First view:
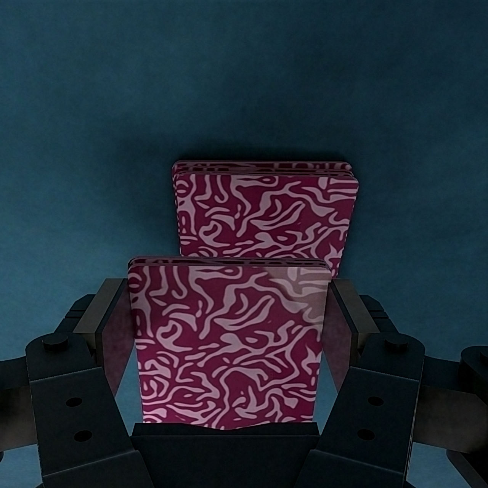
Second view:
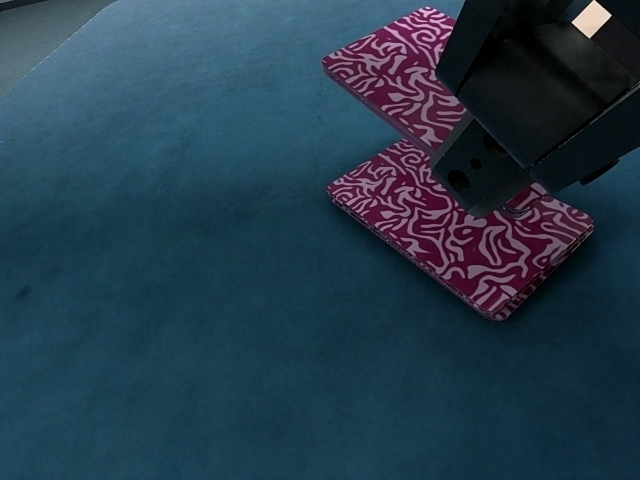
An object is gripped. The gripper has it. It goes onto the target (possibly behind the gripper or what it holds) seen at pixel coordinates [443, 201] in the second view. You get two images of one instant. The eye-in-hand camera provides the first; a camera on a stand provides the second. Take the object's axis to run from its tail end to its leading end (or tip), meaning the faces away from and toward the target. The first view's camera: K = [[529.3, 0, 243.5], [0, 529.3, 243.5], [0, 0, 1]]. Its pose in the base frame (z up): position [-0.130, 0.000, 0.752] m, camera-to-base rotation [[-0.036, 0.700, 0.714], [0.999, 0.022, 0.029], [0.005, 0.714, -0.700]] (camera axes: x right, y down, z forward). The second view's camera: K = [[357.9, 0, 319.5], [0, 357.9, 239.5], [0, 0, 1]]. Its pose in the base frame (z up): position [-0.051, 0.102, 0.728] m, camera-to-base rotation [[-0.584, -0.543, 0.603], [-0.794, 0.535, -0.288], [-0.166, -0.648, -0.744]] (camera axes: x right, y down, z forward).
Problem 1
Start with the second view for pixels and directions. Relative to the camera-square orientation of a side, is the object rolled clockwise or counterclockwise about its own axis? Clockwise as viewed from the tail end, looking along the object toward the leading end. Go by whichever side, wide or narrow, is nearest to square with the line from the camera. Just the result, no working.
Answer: clockwise

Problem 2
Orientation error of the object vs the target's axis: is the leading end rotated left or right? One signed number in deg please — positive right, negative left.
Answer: -11

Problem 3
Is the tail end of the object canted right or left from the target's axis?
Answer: right

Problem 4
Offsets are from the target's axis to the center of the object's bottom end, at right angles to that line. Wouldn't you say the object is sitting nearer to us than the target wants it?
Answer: No

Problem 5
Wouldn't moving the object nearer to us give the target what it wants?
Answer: Yes

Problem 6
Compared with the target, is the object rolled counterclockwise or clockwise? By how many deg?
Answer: 0°

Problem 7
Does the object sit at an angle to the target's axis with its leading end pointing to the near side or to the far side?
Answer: far side

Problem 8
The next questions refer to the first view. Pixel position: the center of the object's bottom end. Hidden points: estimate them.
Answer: (226, 366)

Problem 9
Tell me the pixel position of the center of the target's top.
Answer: (261, 269)

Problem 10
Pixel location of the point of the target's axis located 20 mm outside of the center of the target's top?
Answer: (262, 313)

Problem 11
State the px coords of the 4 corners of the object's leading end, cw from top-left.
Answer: (127, 253), (329, 256), (302, 452), (147, 452)

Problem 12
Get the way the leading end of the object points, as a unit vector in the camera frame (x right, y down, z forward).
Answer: [-0.02, -0.53, 0.85]

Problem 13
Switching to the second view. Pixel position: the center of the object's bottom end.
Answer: (461, 98)

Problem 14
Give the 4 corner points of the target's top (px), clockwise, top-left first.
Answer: (322, 187), (414, 130), (598, 219), (490, 317)

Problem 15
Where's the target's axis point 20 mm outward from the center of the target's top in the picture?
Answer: (447, 161)

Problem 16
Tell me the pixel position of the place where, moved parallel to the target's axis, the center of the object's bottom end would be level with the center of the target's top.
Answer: (450, 180)

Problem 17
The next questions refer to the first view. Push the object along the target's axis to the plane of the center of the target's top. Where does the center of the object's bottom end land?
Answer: (228, 280)
